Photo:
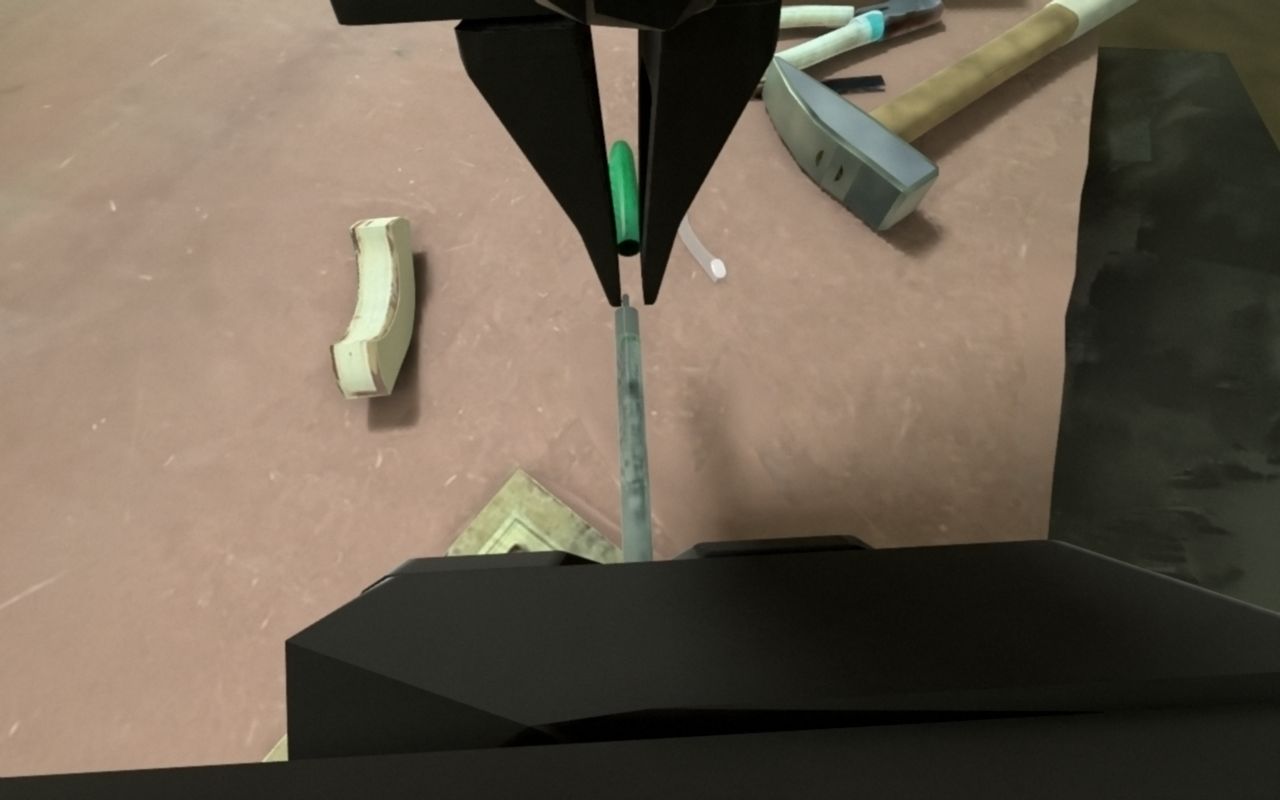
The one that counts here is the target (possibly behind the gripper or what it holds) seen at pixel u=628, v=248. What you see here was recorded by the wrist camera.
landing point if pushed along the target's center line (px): (622, 247)
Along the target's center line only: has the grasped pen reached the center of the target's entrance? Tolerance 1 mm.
no
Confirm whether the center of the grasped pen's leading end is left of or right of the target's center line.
left
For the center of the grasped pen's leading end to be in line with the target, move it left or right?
right
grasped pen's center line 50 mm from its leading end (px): (632, 446)
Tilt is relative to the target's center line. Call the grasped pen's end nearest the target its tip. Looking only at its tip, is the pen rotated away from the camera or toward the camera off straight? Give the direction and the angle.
Away from the camera, 3°
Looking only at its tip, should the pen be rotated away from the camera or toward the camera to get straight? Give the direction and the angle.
Toward the camera, 3°
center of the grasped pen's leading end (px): (625, 294)
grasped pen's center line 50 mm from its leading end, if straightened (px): (636, 449)
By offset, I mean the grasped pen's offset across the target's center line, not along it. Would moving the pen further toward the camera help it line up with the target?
No
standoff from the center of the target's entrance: 18.3 mm
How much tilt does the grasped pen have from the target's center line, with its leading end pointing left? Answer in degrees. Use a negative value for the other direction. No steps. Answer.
-1
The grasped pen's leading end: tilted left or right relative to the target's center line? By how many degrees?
right, 1°
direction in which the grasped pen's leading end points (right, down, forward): [-0.05, -0.90, 0.43]
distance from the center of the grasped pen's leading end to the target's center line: 2.2 mm
